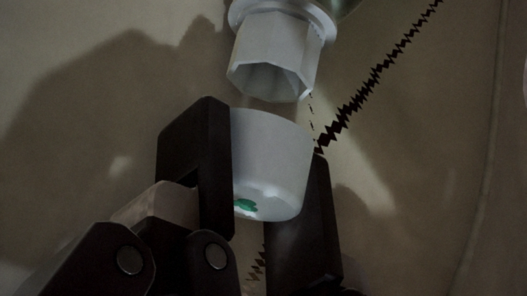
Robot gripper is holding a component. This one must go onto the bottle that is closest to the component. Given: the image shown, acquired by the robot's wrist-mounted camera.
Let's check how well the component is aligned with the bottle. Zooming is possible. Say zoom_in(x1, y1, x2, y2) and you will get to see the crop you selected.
zoom_in(110, 0, 380, 270)
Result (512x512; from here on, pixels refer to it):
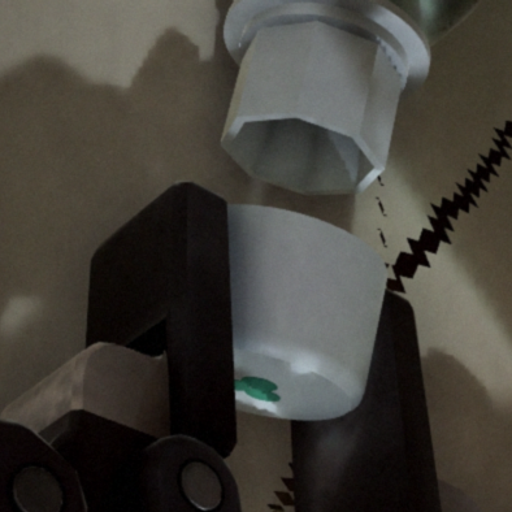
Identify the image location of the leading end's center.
x=281, y=257
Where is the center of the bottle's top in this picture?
x=300, y=157
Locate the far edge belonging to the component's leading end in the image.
x=272, y=295
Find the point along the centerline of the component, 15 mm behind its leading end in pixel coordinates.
x=257, y=356
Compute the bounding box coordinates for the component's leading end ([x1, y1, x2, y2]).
[176, 204, 387, 302]
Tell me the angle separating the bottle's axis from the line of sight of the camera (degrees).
62 degrees
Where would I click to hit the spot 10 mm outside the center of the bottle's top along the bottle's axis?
x=286, y=216
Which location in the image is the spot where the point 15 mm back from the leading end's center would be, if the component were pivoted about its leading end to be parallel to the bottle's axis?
x=258, y=357
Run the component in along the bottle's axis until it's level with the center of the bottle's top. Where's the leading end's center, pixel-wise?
x=306, y=150
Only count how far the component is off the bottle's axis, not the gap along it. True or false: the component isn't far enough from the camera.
True
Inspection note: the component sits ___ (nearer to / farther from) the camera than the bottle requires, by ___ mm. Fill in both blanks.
Nearer to, 2 mm
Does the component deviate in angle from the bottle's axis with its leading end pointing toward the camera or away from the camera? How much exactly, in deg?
0 degrees
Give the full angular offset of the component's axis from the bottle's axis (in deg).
1 degree
